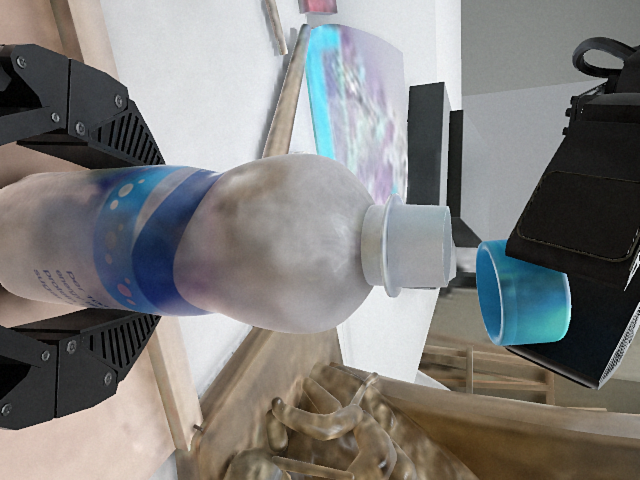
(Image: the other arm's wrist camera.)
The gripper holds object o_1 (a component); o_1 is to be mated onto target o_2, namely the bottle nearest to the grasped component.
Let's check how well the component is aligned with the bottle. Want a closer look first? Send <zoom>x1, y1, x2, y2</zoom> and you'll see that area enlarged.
<zoom>330, 140, 640, 450</zoom>
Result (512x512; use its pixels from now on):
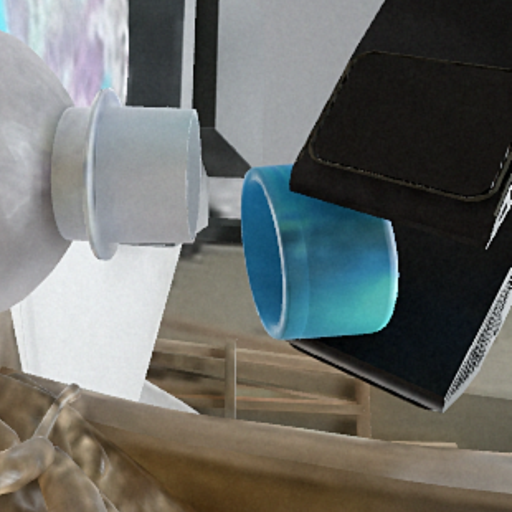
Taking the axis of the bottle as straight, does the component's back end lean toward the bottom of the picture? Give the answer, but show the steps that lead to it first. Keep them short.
Leading end at (260, 251)
10 mm back along its center line: (319, 247)
If it were straight, that would be at (322, 256)
The difference has a component of 7.7 px toward the top of the picture
At about 5.67 px/mm, that's 7.7 / 5.67 = 1.4 mm
Its back end leans asin(1.4 / 10) = 8° that way, so its leading end points toward the bottom of the picture
=> no
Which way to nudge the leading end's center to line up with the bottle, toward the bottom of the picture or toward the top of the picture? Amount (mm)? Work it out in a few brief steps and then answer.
Leading end at (260, 251), bottle at (194, 176)
Gap along the axis ≈ 11.6 mm
Pushed straight on, it lands at (194, 247)
Its miss has a component of 71.2 px toward the bottom of the picture
Scale that way ≈ 5.35 px/mm
Offset = 71.2 / 5.35 = 13.3 mm
=> 13.3 mm up
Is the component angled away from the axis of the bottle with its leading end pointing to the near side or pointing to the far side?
near side
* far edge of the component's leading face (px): (243, 249)
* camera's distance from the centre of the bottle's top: 12.6 cm
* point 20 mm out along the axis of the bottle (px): (315, 179)
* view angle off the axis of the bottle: 84°
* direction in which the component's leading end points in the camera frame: [-0.98, 0.10, 0.17]
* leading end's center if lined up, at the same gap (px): (262, 177)
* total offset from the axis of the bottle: 13.7 mm
